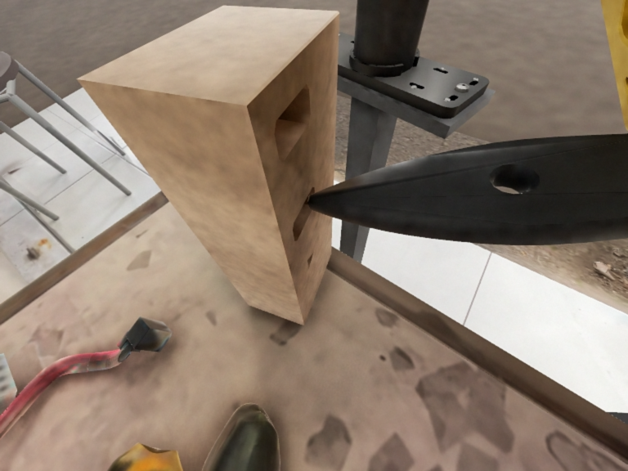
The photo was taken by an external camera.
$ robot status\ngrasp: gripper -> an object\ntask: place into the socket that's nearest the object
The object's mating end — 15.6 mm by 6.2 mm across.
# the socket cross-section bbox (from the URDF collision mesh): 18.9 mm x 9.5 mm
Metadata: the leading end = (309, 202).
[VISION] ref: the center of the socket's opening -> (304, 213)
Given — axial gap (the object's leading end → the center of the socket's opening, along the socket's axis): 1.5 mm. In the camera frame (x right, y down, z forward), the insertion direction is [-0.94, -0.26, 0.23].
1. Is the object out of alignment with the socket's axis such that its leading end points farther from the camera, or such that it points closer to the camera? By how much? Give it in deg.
3 degrees farther

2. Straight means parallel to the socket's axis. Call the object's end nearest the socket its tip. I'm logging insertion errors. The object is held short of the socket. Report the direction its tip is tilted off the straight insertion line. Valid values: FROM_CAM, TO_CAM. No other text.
FROM_CAM

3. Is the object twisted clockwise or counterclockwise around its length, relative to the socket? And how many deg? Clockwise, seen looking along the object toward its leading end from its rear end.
4 degrees counterclockwise

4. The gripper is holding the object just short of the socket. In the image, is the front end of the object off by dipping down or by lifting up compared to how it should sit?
down

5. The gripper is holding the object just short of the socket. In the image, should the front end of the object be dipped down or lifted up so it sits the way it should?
up
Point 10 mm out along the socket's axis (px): (334, 221)
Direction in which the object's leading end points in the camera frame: [-0.96, 0.02, 0.29]
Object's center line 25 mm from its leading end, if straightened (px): (389, 222)
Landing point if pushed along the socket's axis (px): (305, 201)
